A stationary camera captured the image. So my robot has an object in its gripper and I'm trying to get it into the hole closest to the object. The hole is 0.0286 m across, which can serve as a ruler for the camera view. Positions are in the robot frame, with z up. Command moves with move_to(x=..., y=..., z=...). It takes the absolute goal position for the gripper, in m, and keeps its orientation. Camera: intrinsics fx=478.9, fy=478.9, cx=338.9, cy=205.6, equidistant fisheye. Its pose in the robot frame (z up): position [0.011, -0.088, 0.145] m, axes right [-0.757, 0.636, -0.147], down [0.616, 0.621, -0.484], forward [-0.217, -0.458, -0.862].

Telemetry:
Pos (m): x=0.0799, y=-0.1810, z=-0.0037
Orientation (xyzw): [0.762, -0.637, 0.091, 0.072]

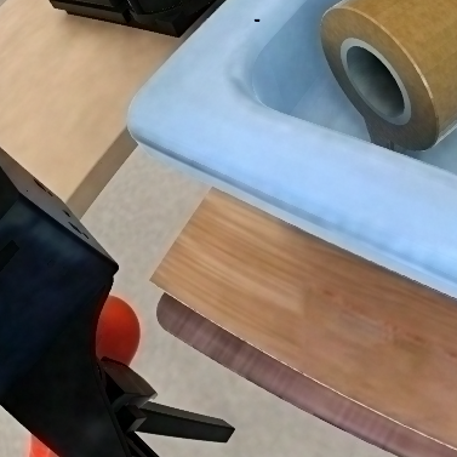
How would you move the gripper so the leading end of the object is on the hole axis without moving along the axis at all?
move_to(x=0.0799, y=-0.1792, z=0.0085)
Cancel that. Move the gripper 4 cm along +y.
move_to(x=0.0799, y=-0.1410, z=-0.0037)
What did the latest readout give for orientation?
[0.762, -0.637, 0.091, 0.072]
